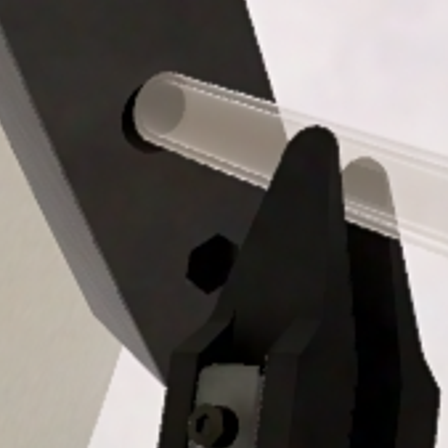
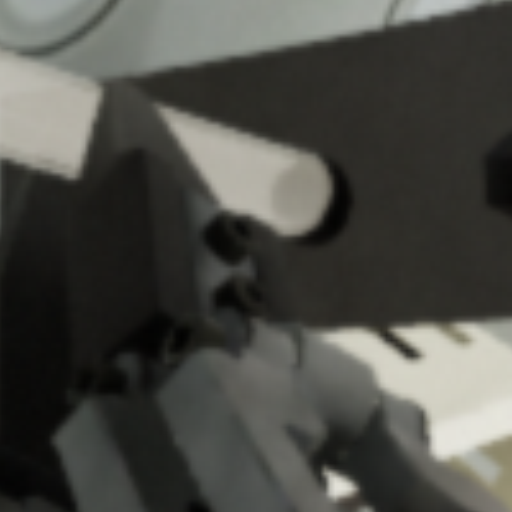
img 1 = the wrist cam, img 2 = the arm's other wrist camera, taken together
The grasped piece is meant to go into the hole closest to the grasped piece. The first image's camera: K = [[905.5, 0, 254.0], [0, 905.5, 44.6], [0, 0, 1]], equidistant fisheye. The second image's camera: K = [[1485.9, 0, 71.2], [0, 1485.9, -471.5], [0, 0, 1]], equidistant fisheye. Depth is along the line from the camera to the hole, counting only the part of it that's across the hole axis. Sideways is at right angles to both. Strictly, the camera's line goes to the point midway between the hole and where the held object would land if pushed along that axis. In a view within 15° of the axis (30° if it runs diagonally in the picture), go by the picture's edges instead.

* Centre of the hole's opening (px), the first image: (155, 116)
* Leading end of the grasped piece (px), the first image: (163, 108)
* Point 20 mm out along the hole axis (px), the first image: (215, 151)
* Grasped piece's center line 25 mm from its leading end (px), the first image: (259, 142)
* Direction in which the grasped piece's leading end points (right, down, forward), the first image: [-0.68, -0.16, 0.72]
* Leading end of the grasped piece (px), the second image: (296, 194)
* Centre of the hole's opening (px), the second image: (314, 201)
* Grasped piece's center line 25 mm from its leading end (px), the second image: (183, 161)
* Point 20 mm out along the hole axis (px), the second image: (224, 196)
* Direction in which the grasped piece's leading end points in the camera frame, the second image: [0.72, 0.48, 0.51]
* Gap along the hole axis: 2.0 mm
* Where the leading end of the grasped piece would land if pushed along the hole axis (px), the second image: (304, 195)
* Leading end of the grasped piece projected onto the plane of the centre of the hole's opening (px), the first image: (158, 105)

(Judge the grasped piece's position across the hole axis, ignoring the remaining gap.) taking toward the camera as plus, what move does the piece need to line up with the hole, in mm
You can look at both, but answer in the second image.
+1.9 mm

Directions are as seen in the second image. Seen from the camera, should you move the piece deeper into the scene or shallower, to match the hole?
Shallower

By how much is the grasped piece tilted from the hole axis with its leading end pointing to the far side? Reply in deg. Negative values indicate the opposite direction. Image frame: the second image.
0

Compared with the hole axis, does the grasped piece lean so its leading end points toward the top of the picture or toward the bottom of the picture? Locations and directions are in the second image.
Down
